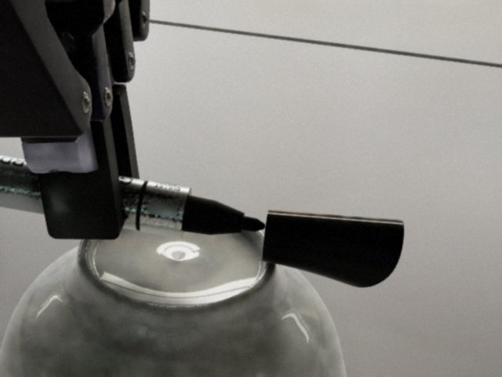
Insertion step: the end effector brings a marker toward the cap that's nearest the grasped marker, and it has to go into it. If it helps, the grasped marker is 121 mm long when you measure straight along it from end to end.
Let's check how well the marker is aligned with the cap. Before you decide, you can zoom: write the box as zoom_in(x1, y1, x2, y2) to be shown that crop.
zoom_in(170, 180, 290, 300)
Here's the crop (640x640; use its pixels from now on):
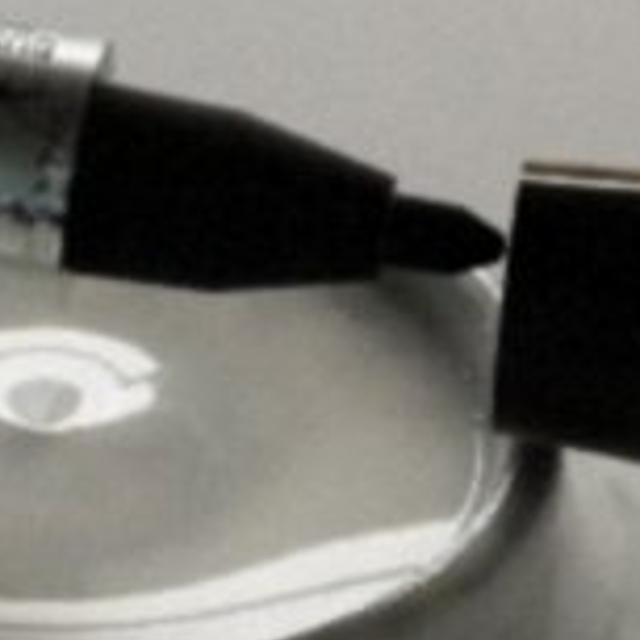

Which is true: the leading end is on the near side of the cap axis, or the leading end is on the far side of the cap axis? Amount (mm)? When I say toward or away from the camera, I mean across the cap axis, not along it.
Unclear from this view: somewhere between 17.0 mm to the near side and 3.0 mm to the far side. I'd look again from closer, or from another side.

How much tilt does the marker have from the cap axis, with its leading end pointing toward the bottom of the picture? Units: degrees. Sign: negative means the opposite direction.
+3

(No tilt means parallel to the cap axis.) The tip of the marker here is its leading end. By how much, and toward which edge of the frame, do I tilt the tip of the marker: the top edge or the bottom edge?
3° toward the top edge

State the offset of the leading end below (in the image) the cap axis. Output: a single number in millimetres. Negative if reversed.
-2.6

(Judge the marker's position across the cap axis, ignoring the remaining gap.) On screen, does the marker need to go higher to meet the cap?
No

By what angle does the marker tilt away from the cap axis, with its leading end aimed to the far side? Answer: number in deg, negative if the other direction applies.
+2
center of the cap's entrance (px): (509, 296)
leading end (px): (507, 249)
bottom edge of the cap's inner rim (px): (494, 417)
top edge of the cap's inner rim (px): (523, 176)
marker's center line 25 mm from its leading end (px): (65, 173)
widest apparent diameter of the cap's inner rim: 239 px
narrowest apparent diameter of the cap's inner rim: 12 px
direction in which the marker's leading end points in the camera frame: [0.99, 0.17, -0.04]
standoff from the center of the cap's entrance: 0.3 mm
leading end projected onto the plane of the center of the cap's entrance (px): (512, 249)
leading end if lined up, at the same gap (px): (503, 296)
